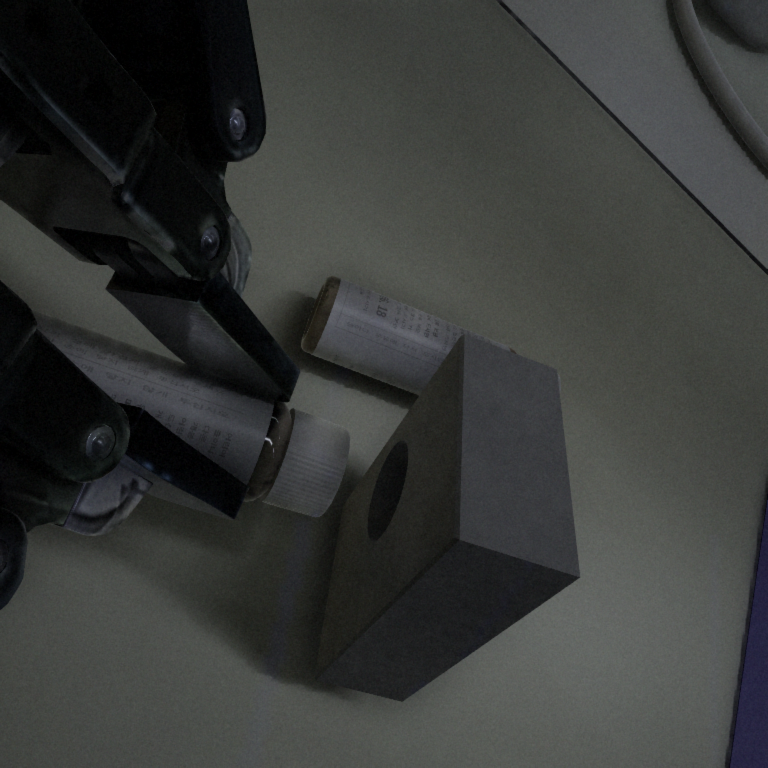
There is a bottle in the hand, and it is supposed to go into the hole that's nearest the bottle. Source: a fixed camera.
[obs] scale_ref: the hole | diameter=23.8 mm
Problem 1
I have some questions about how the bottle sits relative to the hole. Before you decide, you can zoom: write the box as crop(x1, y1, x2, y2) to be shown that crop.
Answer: crop(120, 250, 560, 690)
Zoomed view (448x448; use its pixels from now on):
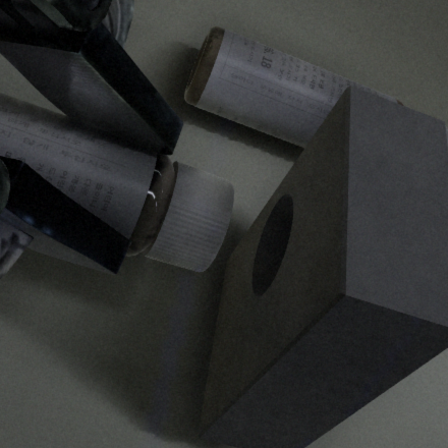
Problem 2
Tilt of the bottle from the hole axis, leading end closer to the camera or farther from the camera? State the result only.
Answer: farther
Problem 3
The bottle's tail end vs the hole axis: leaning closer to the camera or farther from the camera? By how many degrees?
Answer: closer, 4°
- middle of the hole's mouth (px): (271, 244)
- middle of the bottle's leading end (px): (216, 226)
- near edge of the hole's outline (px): (286, 248)
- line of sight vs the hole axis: 75°
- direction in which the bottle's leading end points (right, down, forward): [0.90, 0.34, 0.27]
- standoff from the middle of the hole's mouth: 1.33 cm
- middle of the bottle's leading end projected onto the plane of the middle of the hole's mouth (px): (271, 244)
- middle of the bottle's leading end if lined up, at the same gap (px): (216, 226)
